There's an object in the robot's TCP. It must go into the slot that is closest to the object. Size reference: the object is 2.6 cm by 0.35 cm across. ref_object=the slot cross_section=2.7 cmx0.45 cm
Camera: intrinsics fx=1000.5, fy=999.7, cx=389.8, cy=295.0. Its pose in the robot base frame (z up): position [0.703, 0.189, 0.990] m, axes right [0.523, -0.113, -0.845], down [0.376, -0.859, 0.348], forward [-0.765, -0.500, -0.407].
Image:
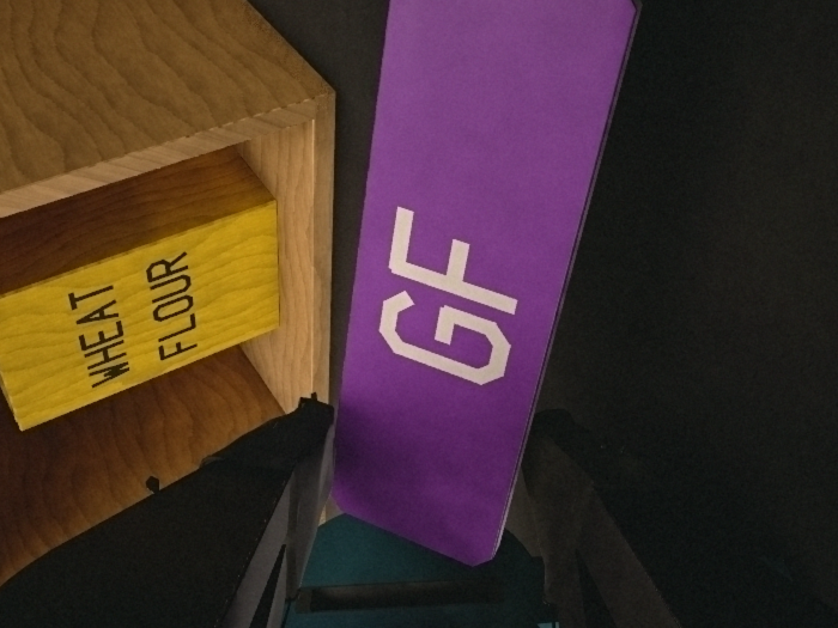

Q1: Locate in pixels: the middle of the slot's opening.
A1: x=399, y=594
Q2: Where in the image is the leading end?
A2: x=409, y=531
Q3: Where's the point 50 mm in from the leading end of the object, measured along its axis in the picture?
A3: x=466, y=237
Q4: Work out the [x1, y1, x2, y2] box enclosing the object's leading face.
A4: [332, 494, 488, 571]
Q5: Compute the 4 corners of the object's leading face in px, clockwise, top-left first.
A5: x=343, y=494, x=488, y=555, x=479, y=571, x=332, y=508
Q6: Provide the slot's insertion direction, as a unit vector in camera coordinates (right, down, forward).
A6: [0.11, 0.86, 0.50]
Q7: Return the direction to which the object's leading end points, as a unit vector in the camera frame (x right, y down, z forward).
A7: [-0.13, 0.83, 0.54]
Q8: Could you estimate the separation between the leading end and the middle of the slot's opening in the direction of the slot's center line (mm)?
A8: 11.6 mm
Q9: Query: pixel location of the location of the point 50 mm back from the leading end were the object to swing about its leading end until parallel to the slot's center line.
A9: x=366, y=227
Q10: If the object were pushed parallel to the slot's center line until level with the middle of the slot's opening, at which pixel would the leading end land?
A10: x=417, y=588
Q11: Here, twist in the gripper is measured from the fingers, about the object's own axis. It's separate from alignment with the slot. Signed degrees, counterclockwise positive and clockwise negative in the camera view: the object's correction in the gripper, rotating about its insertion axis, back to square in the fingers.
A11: 21.5°
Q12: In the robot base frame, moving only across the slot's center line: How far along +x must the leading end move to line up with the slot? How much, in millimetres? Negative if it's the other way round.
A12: -0.5
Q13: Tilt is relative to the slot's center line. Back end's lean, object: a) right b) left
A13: a
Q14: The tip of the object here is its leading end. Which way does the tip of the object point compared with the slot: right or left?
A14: Left
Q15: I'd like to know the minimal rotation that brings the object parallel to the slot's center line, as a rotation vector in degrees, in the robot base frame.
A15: [10, 0, 10]
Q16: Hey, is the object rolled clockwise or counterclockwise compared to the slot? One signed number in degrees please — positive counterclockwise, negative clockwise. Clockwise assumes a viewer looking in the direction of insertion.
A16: -21.9
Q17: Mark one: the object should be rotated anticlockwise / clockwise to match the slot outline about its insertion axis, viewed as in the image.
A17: anticlockwise
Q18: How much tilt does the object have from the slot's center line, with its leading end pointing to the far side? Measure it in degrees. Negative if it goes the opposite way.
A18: +4.2
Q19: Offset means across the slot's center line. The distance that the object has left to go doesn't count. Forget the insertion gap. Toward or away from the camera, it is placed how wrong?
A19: Too far away from the camera
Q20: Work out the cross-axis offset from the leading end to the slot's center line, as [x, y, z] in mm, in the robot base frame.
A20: [-0.5, 0.0, 3.0]
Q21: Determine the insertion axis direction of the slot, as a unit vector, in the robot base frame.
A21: [0.00, -1.00, 0.00]
